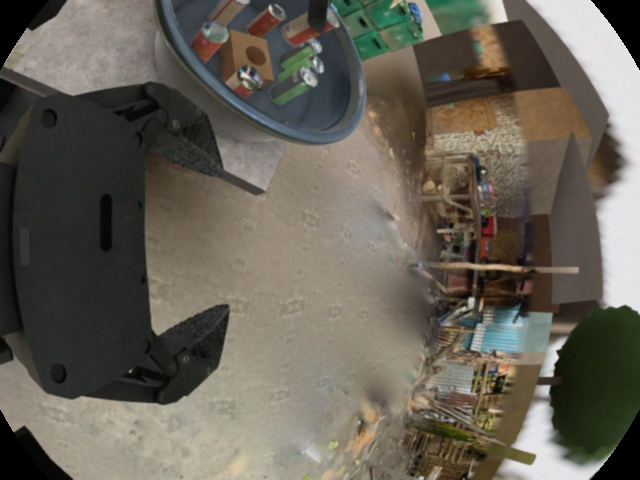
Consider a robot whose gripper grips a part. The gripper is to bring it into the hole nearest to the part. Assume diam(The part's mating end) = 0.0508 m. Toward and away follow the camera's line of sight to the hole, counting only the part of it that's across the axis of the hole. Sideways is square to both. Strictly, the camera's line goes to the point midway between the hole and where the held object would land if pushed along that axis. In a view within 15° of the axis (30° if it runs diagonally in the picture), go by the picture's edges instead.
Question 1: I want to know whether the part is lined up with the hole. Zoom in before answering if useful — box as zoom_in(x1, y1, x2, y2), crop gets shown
zoom_in(230, 0, 370, 140)
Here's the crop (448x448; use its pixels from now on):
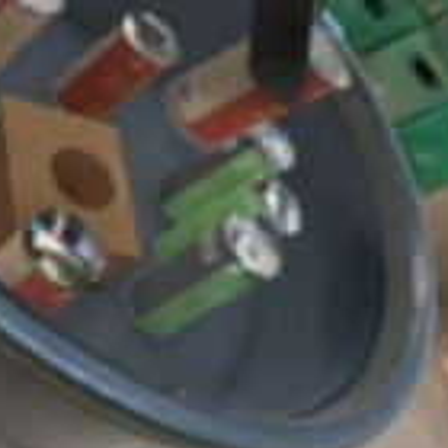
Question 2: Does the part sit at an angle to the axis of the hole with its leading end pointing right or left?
Left
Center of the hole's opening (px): [83, 178]
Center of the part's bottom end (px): [193, 114]
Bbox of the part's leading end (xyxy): [164, 80, 221, 150]
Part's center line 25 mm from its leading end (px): [228, 95]
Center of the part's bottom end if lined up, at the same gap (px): [180, 102]
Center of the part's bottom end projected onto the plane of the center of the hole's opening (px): [96, 187]
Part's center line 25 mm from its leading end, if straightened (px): [225, 92]
